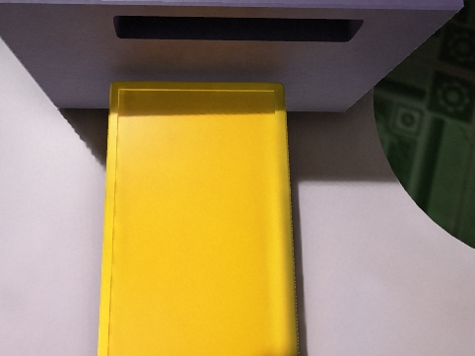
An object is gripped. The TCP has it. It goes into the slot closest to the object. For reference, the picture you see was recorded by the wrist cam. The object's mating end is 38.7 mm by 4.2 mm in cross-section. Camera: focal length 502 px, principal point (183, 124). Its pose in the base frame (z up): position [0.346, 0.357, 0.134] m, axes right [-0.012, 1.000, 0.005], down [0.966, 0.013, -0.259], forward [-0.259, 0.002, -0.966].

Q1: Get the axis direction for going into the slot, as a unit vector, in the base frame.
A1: [-1.00, 0.00, 0.00]

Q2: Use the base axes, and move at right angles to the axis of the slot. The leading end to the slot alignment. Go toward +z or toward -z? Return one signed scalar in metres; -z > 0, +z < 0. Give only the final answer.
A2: -0.0224

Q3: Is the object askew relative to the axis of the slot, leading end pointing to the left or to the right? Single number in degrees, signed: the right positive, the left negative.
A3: 0

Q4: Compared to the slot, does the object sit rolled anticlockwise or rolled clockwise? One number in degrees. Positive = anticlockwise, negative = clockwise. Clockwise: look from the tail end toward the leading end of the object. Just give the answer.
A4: 3

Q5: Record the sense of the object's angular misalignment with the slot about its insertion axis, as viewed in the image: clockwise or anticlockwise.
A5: anticlockwise

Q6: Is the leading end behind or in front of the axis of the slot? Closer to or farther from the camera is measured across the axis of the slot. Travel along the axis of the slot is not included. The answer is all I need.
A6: Behind

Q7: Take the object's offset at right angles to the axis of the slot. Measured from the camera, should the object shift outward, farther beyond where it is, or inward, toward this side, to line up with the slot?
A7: Inward

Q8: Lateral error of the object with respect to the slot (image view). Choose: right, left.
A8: Left

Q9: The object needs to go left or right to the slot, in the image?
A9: Right

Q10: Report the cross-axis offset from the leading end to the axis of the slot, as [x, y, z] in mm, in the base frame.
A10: [0.0, 6.4, 22.4]

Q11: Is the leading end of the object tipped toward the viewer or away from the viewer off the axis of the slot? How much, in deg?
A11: 1° toward

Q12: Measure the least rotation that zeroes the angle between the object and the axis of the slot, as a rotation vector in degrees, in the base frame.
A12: [0, -1, 0]
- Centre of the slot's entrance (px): (236, 29)
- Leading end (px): (196, 82)
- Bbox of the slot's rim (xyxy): [111, 15, 366, 42]
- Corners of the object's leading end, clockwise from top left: (109, 79), (285, 78), (282, 84), (112, 85)
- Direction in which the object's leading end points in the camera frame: [0.01, -0.97, 0.25]
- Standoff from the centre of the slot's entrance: 0.0020 m
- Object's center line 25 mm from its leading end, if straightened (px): (196, 194)
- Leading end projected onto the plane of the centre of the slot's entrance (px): (196, 73)
